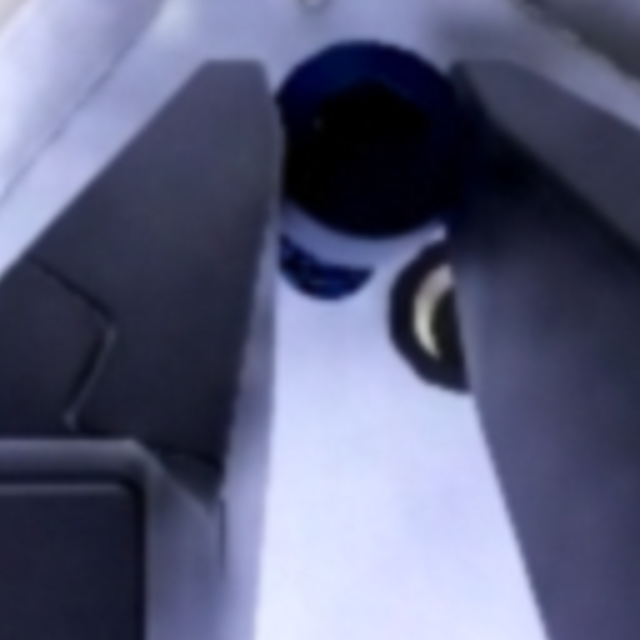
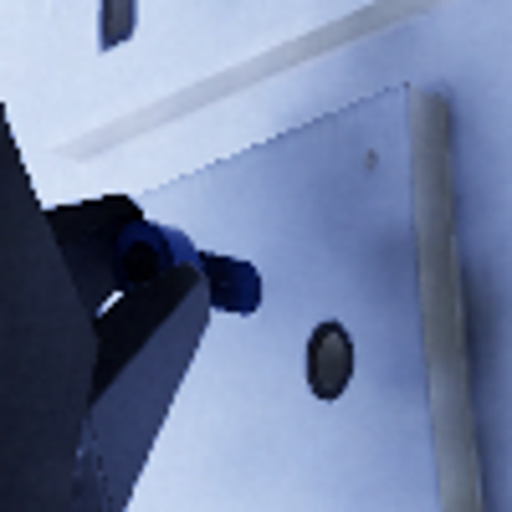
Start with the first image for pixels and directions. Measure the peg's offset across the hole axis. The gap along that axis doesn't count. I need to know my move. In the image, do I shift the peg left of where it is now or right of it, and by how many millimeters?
Right of it, 9 mm
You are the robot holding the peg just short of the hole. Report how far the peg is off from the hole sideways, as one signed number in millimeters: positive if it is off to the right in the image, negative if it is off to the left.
-9 mm
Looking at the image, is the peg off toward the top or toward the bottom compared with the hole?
It's off toward the top of the image.
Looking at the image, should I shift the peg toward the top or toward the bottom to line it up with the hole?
Shift it toward the bottom of the image.
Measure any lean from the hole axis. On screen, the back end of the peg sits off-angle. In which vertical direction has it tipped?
Up
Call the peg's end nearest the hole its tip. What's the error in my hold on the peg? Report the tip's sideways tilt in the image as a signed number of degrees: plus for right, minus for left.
-17°
